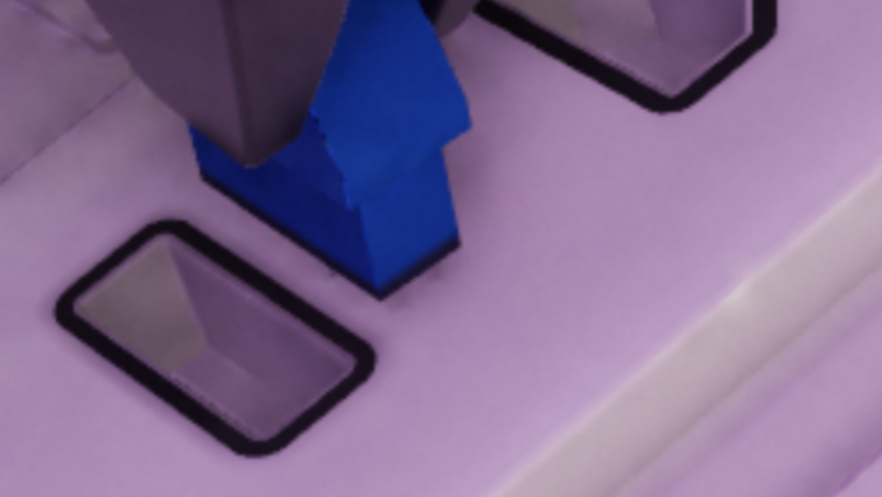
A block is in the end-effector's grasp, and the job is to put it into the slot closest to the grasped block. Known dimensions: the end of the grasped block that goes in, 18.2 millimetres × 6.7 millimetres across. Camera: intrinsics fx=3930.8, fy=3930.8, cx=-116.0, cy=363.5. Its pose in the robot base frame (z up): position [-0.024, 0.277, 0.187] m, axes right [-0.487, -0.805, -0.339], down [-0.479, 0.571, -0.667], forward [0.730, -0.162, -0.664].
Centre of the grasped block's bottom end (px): (329, 212)
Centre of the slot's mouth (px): (211, 333)
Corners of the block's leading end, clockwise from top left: (201, 180), (280, 126), (462, 245), (380, 302)
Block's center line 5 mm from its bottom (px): (315, 152)
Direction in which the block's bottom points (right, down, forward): [0.25, 0.72, 0.65]
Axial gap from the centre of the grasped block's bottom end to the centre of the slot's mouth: 2.9 mm
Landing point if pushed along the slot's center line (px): (341, 243)
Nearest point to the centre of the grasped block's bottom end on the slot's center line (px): (197, 303)

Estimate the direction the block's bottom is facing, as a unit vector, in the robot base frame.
[0.01, 0.11, -0.99]

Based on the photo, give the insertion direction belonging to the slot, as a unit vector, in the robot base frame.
[0.00, 0.00, -1.00]

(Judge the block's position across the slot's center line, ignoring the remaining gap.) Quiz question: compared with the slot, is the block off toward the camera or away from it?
Away from it

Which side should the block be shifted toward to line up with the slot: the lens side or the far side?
the lens side

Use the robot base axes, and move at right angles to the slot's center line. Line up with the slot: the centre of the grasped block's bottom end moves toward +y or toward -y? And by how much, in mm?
+y, 10.4 mm

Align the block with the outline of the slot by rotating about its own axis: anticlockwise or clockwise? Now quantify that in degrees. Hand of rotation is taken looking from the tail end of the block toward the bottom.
0°

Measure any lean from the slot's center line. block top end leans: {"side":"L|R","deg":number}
{"side":"R","deg":6}

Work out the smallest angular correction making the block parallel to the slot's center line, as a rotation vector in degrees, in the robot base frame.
[-6, 0, 0]
